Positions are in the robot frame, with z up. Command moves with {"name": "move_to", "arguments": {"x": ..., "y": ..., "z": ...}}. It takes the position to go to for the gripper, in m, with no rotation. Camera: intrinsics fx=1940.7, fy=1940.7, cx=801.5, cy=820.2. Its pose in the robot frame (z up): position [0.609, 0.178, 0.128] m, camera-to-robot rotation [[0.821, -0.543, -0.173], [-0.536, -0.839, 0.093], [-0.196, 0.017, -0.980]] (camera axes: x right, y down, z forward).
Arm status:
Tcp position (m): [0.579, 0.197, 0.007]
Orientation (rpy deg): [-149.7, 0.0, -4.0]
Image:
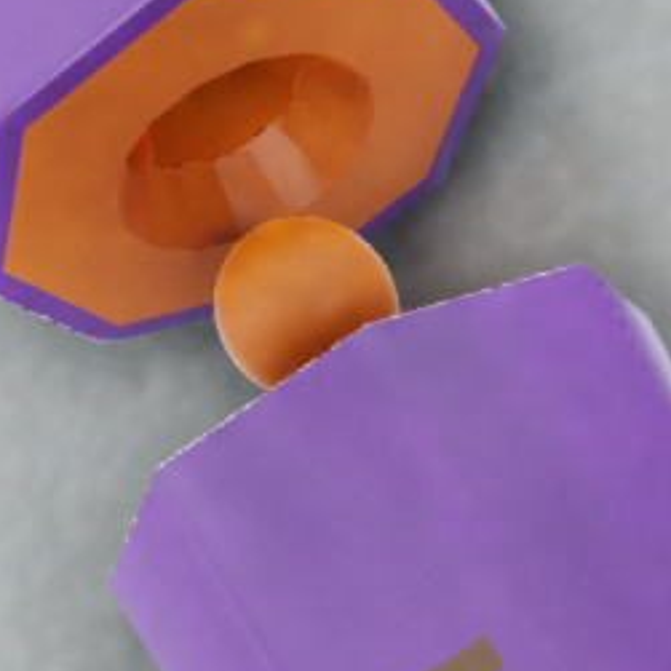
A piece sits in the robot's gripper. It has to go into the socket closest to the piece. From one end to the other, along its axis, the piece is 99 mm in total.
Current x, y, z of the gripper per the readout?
[0.579, 0.197, 0.007]

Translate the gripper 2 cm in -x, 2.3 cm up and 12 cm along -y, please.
{"name": "move_to", "arguments": {"x": 0.559, "y": 0.077, "z": 0.030}}
